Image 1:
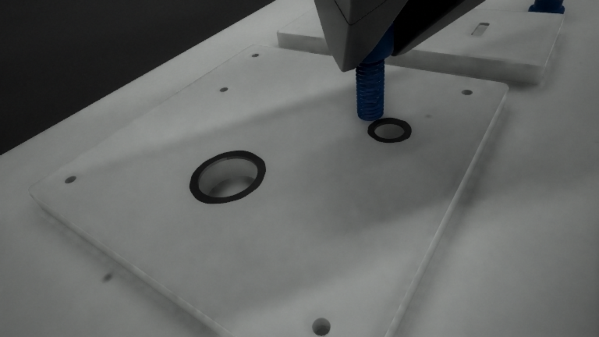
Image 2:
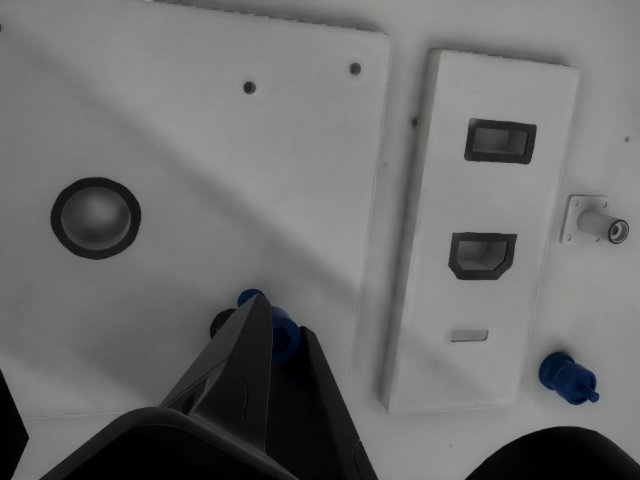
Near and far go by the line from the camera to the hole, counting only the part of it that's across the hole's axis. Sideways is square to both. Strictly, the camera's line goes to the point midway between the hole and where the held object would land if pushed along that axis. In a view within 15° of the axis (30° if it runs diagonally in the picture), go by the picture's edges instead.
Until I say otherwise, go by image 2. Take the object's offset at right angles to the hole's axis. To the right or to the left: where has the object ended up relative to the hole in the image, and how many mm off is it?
To the right, 8.9 mm

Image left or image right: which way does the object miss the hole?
Image right

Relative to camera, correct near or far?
Far

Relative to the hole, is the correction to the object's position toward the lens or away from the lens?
Away from the lens
